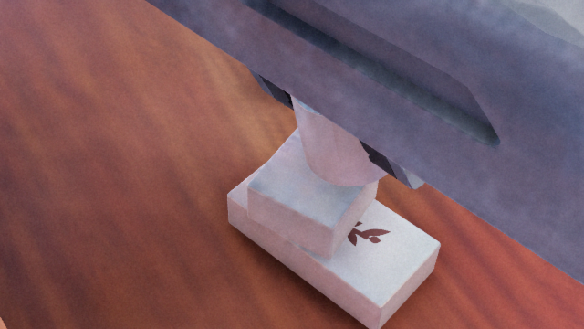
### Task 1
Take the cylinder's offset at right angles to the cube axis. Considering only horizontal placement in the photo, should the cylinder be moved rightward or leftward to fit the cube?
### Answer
It should be moved leftward.
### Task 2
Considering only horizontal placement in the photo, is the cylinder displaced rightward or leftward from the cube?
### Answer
It's displaced rightward.
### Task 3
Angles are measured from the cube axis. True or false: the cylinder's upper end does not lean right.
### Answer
true
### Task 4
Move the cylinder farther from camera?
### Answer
No
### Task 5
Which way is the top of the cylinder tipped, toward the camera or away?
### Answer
toward
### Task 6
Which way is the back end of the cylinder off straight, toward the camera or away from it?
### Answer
Toward the camera, by 5°.
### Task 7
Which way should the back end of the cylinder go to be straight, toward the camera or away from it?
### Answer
Away from the camera, by 5°.
